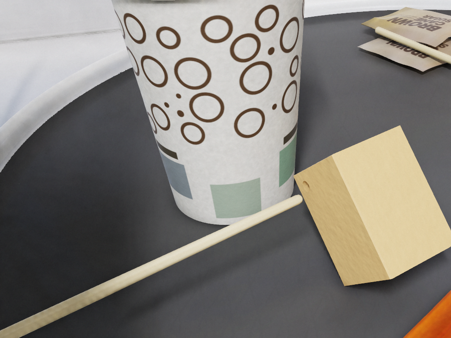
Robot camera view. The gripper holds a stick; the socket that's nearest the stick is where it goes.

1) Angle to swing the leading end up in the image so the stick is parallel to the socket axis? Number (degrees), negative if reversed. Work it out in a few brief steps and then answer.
Leading end at (301, 197)
50 mm back along its center line: (187, 251)
If it were straight, that would be at (188, 249)
The difference has a component of 1.5 px down in the image
At about 2.8 px/mm, that's 1.5 / 2.8 = 0.5 mm
Its back end leans asin(0.5 / 50) = 1° that way, so its leading end points up in the image
Answer: -1
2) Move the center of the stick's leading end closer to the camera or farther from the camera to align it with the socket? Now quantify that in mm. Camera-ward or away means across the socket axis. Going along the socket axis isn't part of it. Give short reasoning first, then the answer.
Leading end at (301, 197), socket at (306, 186)
Gap along the axis ≈ 5.4 mm
Pushed straight in, it lands at (312, 192)
Its miss has a component of 3.0 px closer to the camera
Scale that way ≈ 1.23 px/mm
Offset = 3.0 / 1.23 = 2.4 mm
Answer: 2.4 mm farther
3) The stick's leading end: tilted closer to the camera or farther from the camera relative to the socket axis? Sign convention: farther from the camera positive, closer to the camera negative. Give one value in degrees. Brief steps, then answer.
Leading end at (301, 197)
50 mm back along its center line: (187, 251)
If it were straight, that would be at (188, 249)
The difference has a component of 1.4 px farther from the camera
At about 0.82 px/mm, that's 1.4 / 0.82 = 1.7 mm
Its back end leans asin(1.7 / 50) = 2° that way, so its leading end points closer to the camera
Answer: -2
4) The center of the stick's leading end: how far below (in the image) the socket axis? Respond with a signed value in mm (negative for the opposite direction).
3.2
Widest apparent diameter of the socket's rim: 12 px
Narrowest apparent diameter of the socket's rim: 6 px
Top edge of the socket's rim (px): (303, 181)
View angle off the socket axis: 61°
